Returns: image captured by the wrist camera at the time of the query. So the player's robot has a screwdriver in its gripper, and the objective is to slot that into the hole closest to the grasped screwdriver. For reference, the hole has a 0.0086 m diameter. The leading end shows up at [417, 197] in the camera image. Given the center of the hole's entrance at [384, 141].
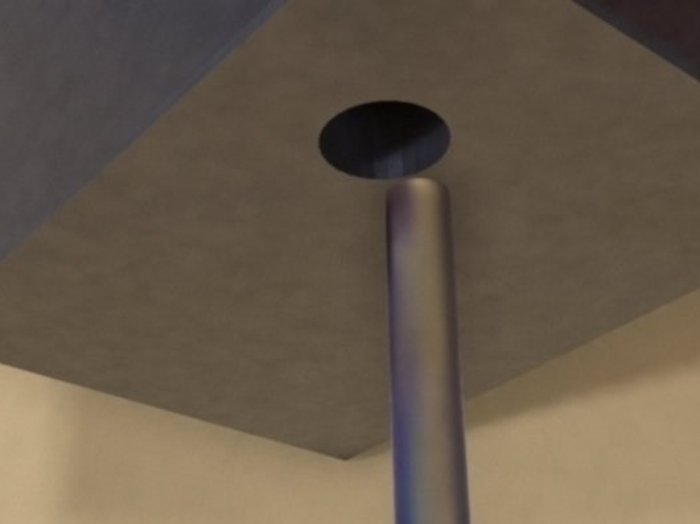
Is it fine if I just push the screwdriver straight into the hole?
Not yet. Shift the screwdriver 1.8 mm to the left and 4.4 mm further from the camera. Then push it straight in.

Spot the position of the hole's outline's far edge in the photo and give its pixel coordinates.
[387, 179]

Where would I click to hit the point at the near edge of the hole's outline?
[381, 100]

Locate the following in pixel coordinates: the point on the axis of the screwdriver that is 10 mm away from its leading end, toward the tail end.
[423, 346]

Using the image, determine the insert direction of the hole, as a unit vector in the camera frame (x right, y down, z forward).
[-0.04, -0.94, 0.35]

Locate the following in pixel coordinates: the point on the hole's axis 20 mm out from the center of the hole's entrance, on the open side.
[398, 423]

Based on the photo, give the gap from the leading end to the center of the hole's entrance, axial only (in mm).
7.2

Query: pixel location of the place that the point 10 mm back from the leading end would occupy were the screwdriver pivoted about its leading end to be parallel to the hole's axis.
[425, 345]
